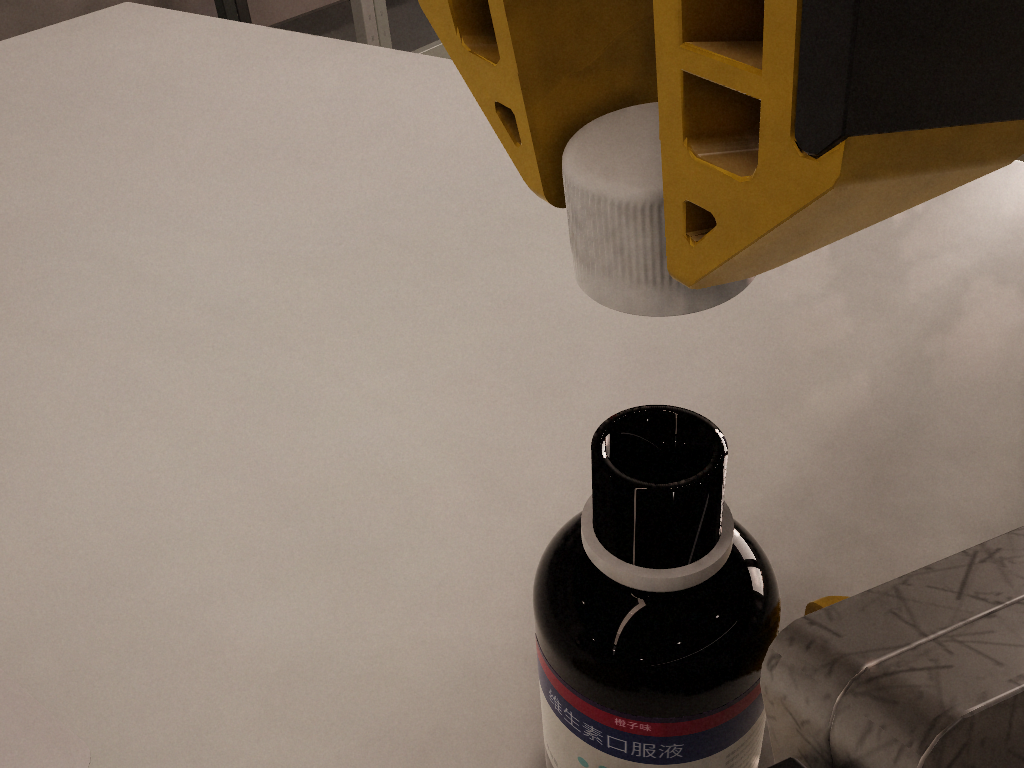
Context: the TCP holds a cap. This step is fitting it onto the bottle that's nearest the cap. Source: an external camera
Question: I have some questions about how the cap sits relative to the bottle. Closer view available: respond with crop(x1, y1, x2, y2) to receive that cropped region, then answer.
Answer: crop(464, 70, 1024, 630)
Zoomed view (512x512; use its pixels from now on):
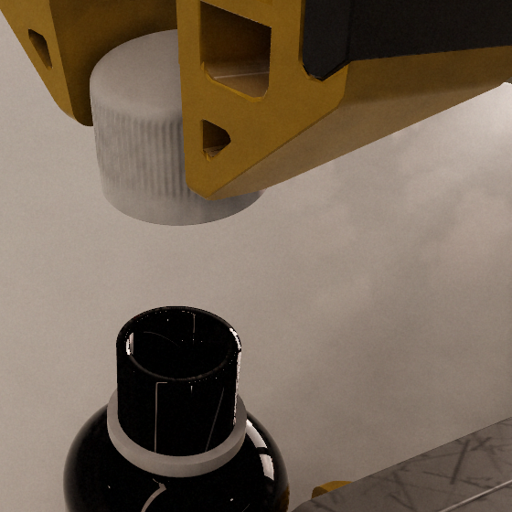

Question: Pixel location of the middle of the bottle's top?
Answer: [178, 344]

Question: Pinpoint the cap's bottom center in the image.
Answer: [184, 175]

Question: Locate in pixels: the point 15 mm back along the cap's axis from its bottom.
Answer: [180, 92]

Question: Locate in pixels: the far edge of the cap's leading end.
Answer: [185, 131]

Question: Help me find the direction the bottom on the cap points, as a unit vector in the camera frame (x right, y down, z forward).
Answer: [0.14, 0.76, 0.64]

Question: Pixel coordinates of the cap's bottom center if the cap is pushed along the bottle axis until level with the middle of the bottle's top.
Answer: [179, 345]

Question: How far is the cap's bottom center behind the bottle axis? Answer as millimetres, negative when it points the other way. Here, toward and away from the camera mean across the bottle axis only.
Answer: -0.4

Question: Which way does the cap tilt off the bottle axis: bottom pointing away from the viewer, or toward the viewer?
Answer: away

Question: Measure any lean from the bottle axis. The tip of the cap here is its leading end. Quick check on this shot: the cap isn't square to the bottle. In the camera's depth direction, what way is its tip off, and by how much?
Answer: Away from the camera, 4°

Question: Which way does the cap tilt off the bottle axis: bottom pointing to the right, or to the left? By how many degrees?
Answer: right, 4 degrees
